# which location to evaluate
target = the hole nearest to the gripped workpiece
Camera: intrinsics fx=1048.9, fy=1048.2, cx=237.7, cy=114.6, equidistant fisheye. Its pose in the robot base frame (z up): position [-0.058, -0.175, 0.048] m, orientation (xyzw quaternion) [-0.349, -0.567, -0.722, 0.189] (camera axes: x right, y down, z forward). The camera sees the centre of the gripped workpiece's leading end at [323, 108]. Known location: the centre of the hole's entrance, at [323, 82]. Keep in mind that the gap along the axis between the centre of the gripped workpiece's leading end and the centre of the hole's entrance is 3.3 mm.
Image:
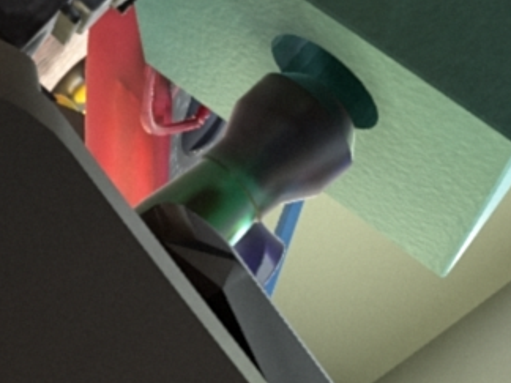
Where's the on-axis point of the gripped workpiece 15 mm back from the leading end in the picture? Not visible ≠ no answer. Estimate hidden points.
[252, 169]
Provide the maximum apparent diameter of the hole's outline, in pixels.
135
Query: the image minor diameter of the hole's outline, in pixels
53
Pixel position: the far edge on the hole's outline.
[308, 102]
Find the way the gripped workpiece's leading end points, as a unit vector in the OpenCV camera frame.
[0.73, -0.61, 0.31]
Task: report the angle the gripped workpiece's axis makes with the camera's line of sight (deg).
68
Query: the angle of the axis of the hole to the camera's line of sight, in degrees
67
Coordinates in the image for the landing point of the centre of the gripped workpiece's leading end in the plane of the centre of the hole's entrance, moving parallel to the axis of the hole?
[336, 93]
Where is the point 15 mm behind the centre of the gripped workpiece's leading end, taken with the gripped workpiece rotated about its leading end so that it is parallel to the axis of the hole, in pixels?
[263, 179]
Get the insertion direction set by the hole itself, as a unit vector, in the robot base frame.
[-0.81, 0.58, 0.00]
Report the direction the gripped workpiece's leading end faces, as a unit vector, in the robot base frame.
[-0.82, 0.56, 0.14]
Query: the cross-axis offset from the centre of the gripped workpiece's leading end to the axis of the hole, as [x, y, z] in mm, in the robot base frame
[0.3, 0.4, -2.4]
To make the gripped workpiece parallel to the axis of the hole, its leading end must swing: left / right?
left
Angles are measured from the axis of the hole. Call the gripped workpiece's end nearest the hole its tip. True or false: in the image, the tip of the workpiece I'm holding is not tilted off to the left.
True
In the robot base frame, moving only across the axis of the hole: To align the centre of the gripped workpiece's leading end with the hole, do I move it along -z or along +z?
-z
